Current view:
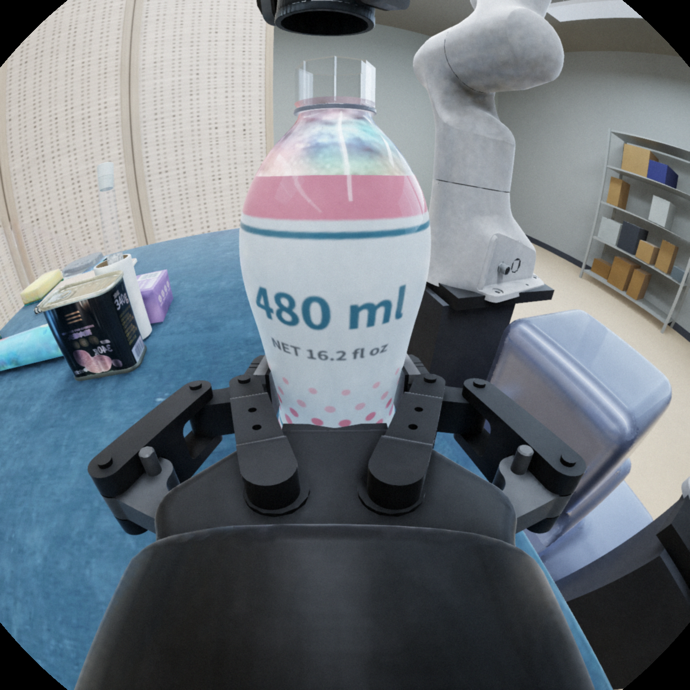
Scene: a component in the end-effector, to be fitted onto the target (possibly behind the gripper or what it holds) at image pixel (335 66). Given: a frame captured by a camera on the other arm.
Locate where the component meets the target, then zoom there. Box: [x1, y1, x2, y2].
[220, 0, 400, 180]
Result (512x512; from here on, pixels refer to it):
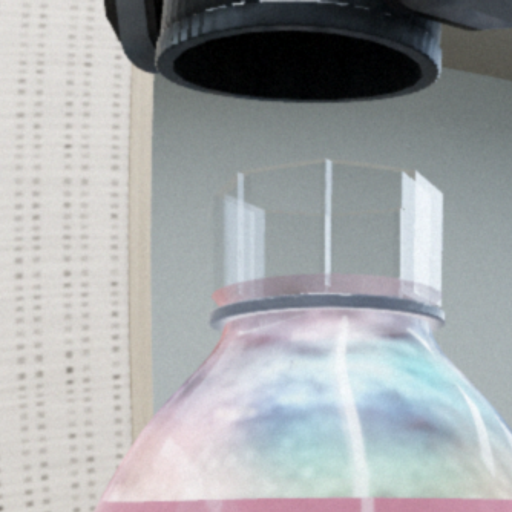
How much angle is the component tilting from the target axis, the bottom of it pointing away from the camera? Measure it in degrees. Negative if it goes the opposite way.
+6
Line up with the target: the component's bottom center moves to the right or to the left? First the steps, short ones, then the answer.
Bottom at (297, 68), target at (327, 190)
Gap along the axis ≈ 15.4 mm
Pushed straight on, it lands at (295, 180)
Its miss has a component of 32.1 px to the left
Scale that way ≈ 9.02 px/mm
Offset = 32.1 / 9.02 = 3.6 mm
Final answer: Right
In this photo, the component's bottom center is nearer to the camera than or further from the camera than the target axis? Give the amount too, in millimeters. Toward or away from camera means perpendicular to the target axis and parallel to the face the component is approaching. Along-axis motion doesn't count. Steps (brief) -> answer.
Bottom at (297, 68), target at (327, 190)
Gap along the axis ≈ 15.4 mm
Pushed straight on, it lands at (295, 180)
Its miss has a component of 9.8 px nearer to the camera
Scale that way ≈ 2.32 px/mm
Offset = 9.8 / 2.32 = 4.2 mm
Final answer: 4.2 mm nearer
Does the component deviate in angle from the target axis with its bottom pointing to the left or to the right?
Left
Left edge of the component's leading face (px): (156, 71)
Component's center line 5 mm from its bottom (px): (300, 33)
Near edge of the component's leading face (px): (294, 24)
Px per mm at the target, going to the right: 8.8
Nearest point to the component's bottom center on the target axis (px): (329, 81)
